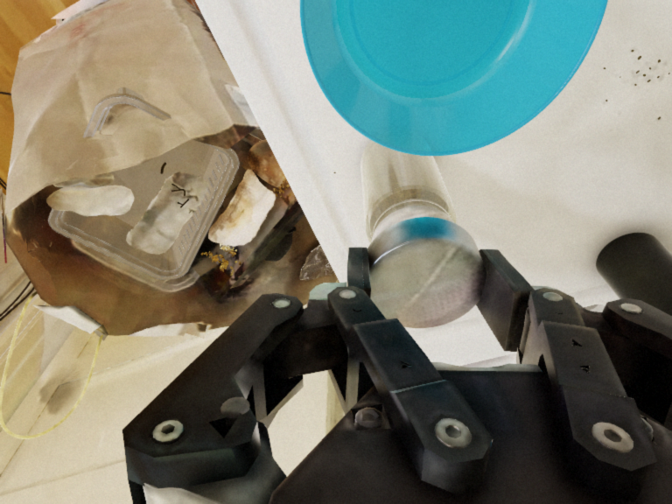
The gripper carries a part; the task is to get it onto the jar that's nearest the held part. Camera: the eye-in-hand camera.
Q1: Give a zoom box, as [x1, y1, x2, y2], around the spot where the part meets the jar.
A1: [330, 100, 530, 300]
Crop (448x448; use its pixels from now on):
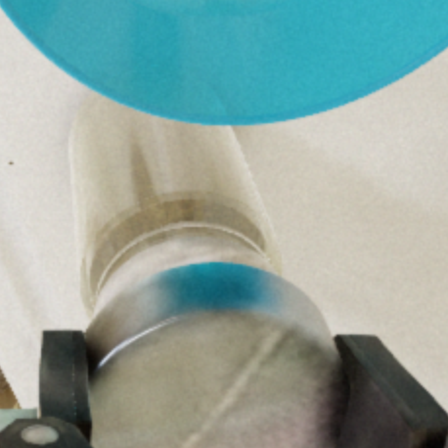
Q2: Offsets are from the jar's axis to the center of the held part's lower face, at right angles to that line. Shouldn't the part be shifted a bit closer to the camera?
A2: No
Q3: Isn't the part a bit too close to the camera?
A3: Yes
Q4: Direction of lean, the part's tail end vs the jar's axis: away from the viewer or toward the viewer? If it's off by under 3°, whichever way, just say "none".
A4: none
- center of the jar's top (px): (193, 336)
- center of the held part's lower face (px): (201, 367)
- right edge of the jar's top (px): (293, 313)
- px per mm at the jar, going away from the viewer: 4.1
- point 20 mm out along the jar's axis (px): (208, 402)
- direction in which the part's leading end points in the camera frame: [0.02, -0.61, 0.79]
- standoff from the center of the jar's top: 18 mm
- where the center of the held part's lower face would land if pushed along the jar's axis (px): (187, 308)
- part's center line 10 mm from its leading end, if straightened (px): (209, 403)
